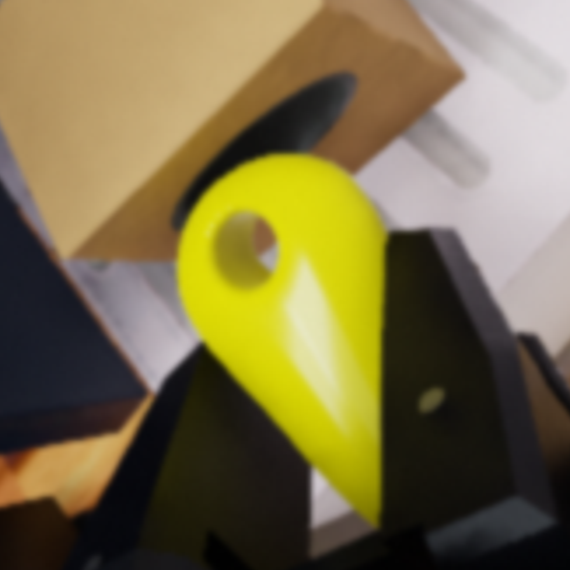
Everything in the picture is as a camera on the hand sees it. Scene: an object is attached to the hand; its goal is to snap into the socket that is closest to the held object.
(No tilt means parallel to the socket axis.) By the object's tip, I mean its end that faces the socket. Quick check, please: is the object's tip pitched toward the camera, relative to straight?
Yes

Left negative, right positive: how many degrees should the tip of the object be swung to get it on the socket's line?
2°

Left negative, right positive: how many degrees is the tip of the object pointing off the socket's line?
-2°

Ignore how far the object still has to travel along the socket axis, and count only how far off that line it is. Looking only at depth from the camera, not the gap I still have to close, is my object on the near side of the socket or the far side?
It's on the near side.

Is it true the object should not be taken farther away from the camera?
No

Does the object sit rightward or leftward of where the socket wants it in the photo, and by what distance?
Leftward, 6.3 mm

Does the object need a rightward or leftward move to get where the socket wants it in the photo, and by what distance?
Rightward, 6.3 mm
